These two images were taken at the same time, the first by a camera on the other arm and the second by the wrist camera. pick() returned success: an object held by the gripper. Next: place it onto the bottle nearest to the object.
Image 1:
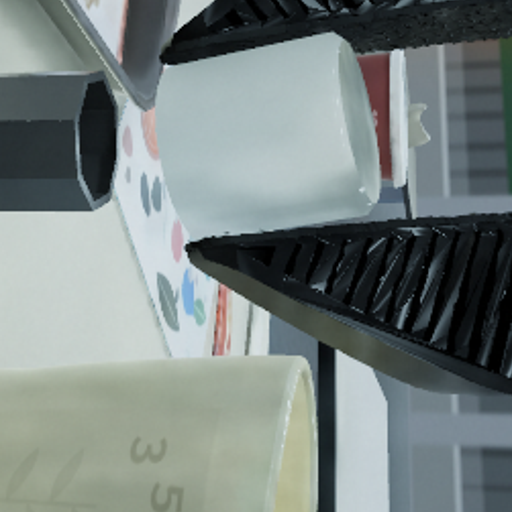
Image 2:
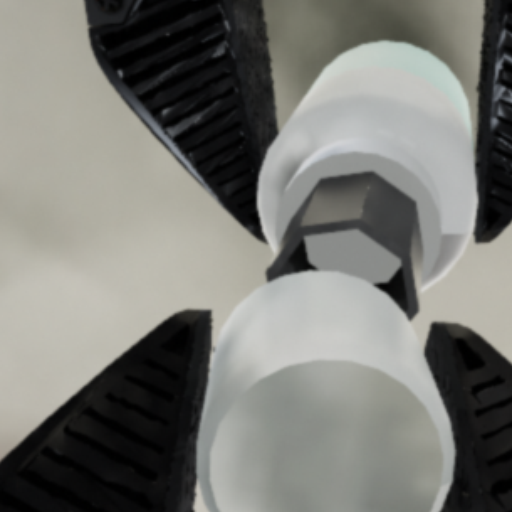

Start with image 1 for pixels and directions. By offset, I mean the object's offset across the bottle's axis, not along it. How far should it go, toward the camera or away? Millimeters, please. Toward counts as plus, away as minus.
+6.0 mm

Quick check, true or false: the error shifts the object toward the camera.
False

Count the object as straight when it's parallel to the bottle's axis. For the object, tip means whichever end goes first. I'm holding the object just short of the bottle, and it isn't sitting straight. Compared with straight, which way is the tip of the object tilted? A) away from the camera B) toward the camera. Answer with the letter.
A

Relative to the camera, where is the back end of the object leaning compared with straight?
Toward the camera

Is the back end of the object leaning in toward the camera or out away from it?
toward

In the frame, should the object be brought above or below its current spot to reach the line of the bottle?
Above

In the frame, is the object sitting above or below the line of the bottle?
Below

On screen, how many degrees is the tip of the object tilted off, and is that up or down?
10°, down
